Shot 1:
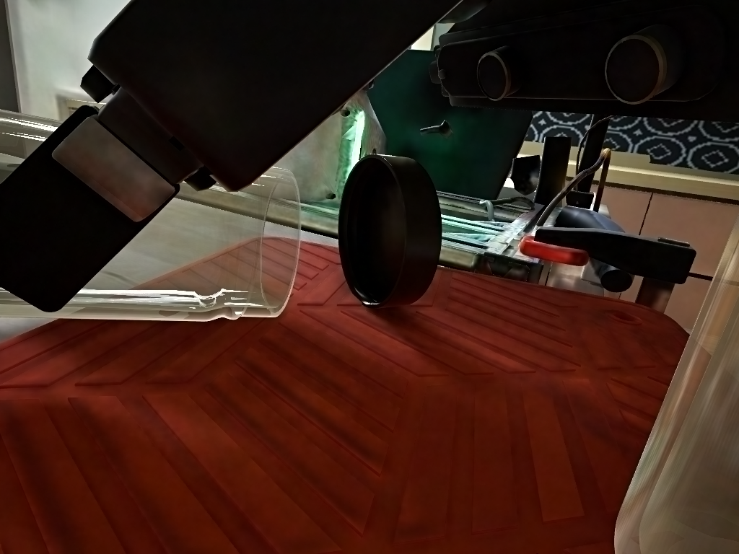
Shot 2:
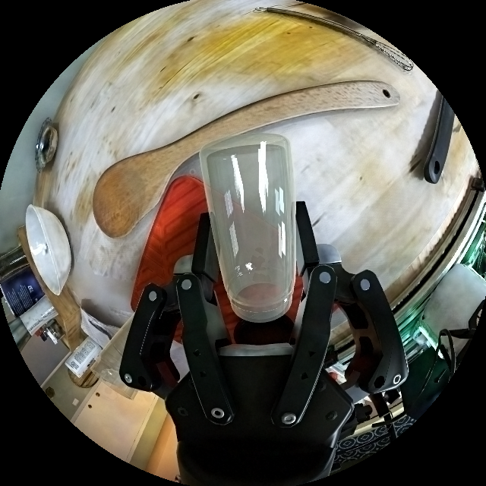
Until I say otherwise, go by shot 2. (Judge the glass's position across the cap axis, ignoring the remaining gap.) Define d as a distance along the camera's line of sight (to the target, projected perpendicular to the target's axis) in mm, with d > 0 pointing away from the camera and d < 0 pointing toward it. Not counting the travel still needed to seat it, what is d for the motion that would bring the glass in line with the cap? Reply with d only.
-3.4
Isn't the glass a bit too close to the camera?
No
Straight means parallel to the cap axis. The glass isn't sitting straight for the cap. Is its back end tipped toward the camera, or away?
Toward
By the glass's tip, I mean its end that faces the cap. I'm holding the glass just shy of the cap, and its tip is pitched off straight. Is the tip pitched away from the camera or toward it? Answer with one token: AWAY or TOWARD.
AWAY
